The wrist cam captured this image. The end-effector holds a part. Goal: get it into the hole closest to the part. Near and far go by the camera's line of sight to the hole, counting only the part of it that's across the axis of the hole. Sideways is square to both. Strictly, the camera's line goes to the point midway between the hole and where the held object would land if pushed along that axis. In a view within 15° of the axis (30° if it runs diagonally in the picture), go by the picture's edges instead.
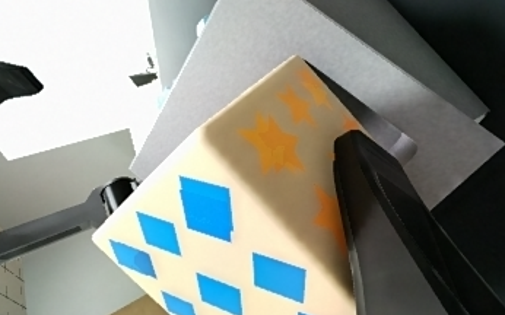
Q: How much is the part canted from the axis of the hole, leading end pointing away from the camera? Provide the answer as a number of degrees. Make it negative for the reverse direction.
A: -16
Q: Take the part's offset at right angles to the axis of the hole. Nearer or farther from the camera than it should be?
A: nearer
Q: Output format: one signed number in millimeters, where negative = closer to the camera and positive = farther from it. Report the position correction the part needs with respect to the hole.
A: 1.2
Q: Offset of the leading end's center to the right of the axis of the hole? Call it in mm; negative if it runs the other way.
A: -4.5
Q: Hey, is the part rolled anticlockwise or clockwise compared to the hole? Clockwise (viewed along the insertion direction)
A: Clockwise
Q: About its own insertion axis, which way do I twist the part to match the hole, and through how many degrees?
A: Counterclockwise, through 13 degrees.
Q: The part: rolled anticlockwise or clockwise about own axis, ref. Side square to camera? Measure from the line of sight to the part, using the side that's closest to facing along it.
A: Clockwise
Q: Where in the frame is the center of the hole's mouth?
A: [308, 157]
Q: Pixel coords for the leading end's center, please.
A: [295, 158]
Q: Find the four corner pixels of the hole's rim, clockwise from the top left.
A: [293, 51], [423, 146], [321, 249], [216, 166]
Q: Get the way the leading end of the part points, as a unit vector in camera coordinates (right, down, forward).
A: [0.37, -0.46, 0.81]
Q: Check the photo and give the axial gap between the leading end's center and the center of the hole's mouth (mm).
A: 11.8 mm
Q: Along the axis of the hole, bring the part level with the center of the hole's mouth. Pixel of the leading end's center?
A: [299, 150]
